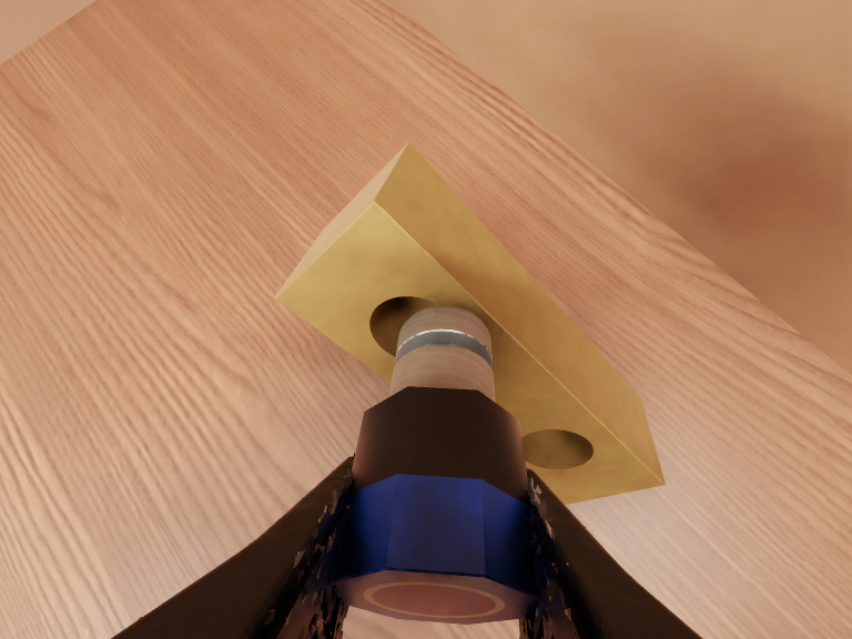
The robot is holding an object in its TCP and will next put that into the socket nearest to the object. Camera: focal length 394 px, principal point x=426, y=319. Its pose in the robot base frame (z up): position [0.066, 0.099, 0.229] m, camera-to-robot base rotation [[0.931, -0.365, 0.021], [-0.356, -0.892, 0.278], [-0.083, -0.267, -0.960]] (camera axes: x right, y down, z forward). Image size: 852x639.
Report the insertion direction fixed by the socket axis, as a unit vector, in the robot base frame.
[0.41, 0.73, -0.54]
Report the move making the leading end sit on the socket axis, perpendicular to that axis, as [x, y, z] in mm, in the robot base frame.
[-8.7, 3.7, -1.5]
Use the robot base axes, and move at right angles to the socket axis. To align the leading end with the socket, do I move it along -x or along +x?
-x
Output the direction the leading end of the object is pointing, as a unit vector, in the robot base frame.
[0.32, 0.79, -0.52]
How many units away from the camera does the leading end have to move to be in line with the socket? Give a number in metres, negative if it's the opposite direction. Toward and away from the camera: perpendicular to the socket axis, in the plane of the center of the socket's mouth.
+0.003
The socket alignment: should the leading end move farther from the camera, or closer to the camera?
farther
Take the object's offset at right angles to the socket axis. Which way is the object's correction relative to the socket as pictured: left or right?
Left
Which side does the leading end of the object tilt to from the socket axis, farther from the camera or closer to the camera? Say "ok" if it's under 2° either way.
ok
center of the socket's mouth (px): x=414, y=332
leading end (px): x=444, y=337
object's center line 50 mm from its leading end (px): x=436, y=521
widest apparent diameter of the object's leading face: 89 px
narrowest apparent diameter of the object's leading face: 62 px
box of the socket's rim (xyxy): [369, 296, 459, 363]
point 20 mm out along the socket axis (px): x=399, y=385
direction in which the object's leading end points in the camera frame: [0.06, -0.68, 0.73]
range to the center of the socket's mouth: 11.7 cm
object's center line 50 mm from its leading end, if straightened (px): x=410, y=516
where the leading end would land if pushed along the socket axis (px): x=445, y=331
